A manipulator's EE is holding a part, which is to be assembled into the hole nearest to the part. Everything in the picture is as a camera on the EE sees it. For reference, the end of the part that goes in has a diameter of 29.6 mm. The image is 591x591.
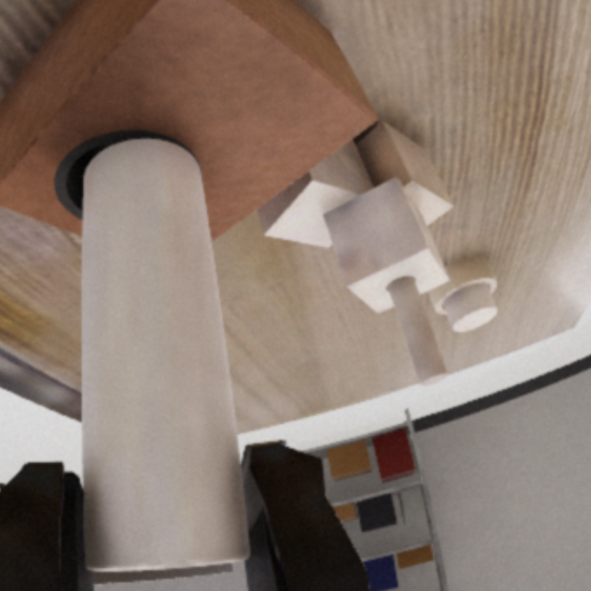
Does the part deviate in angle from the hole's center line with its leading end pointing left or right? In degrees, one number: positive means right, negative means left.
2

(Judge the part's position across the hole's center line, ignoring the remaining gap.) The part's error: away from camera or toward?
Toward the camera.

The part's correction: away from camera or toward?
Away from the camera.

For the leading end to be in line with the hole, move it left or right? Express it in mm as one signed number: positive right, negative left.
-3.7

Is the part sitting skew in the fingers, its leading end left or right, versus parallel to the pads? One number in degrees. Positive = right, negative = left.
1

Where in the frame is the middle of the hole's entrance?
(128, 184)

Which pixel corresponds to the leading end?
(142, 180)

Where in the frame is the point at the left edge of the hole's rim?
(66, 190)

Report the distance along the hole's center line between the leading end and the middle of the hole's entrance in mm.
1.9 mm

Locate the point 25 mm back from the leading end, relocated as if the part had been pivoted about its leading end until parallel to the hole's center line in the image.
(151, 263)
